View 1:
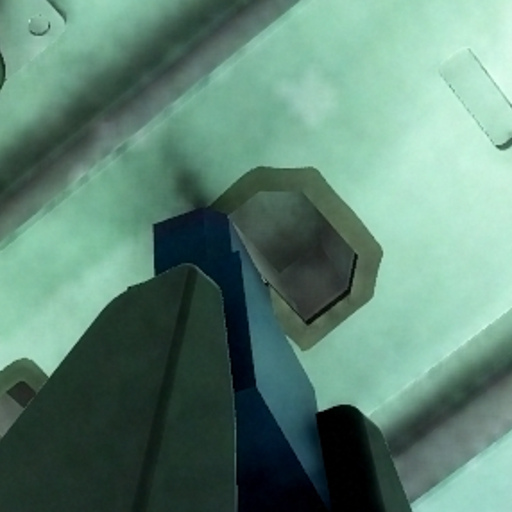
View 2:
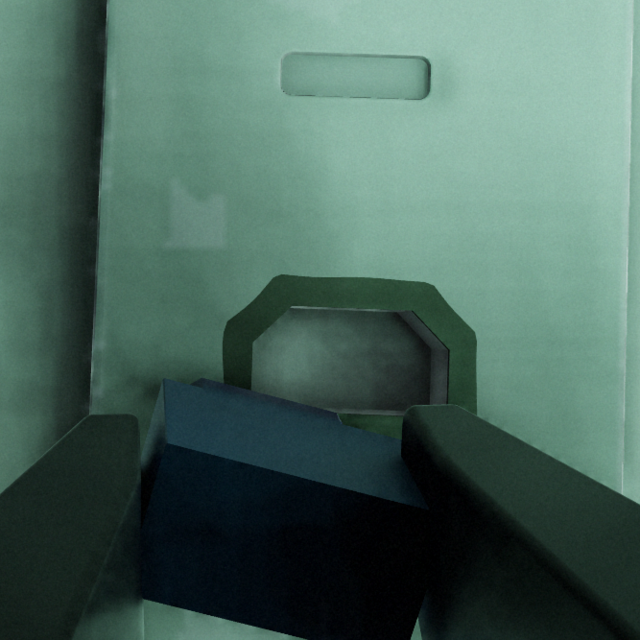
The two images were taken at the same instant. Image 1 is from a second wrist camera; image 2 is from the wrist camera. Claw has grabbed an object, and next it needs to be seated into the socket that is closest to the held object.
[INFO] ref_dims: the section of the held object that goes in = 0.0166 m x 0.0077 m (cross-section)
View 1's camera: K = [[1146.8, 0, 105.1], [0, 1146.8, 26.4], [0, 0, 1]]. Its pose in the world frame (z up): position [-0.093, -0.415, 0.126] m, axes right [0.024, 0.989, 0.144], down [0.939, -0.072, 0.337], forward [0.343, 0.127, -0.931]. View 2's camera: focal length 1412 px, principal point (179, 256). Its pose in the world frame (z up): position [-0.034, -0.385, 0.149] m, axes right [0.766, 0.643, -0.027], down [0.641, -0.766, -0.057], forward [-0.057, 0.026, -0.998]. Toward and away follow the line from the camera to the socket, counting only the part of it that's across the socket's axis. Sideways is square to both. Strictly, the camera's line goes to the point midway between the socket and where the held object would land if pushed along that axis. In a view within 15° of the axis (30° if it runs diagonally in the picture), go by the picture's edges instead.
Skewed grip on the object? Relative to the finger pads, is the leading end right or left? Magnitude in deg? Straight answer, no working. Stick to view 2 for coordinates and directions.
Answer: 0 degrees
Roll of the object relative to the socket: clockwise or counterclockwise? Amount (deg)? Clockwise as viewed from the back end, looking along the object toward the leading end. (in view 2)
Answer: Clockwise, 11 degrees
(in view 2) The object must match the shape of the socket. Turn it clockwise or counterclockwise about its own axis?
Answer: Counterclockwise
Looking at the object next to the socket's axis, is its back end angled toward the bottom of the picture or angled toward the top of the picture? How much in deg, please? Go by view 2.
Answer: Down, 15 degrees
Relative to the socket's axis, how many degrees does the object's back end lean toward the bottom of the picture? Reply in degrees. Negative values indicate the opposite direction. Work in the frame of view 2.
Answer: 15
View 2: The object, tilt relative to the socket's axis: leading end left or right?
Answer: Left
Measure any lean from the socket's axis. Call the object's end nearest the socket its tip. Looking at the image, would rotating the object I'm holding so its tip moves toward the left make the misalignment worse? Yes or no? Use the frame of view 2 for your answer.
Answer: Yes
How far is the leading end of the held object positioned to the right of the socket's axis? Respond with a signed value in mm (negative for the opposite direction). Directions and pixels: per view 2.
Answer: -9.1
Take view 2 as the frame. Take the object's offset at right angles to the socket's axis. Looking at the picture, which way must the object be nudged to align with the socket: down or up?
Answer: Up
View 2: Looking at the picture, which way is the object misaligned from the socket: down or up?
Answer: Down
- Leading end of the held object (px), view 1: (216, 266)
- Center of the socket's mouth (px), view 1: (297, 251)
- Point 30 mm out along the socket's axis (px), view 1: (397, 425)
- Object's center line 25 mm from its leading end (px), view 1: (235, 463)
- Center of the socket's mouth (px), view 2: (352, 360)
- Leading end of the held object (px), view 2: (257, 435)
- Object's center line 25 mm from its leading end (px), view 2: (284, 545)
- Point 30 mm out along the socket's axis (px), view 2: (391, 367)
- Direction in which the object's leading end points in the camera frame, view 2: [-0.02, -0.20, 0.98]
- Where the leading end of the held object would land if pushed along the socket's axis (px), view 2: (255, 431)
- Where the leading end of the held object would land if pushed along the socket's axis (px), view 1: (204, 239)
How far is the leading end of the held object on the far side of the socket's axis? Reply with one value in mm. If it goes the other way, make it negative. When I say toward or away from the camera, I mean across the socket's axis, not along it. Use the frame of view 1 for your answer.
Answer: -7.0
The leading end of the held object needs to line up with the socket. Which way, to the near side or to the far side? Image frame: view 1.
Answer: Far side
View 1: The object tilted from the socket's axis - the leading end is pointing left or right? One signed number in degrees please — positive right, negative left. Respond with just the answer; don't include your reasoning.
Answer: 13
